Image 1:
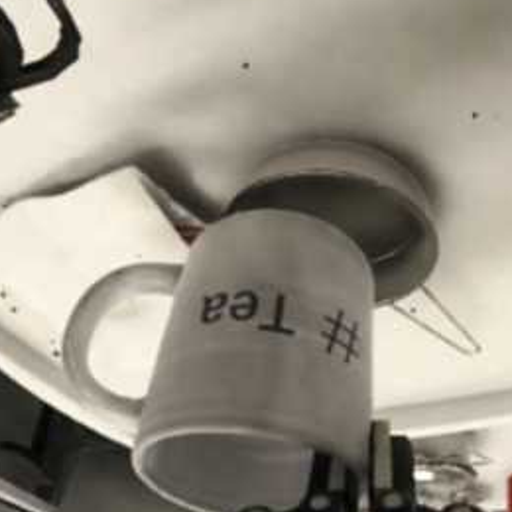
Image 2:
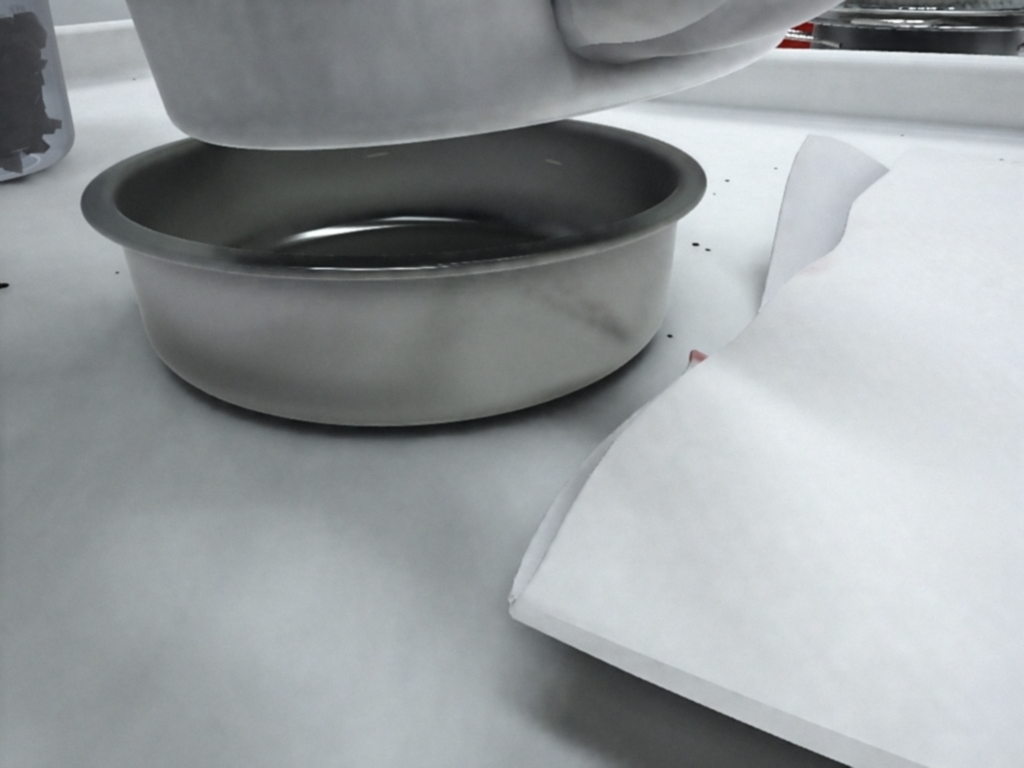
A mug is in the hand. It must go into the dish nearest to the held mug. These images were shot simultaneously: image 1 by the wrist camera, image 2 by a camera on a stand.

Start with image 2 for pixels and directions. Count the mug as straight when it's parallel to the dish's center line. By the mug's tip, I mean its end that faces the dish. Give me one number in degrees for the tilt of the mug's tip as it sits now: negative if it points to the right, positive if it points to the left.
-8°
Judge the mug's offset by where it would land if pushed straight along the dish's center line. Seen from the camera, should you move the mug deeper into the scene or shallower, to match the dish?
Deeper
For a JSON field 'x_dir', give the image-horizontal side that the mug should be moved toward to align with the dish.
left
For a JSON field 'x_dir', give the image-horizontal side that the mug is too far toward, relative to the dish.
right
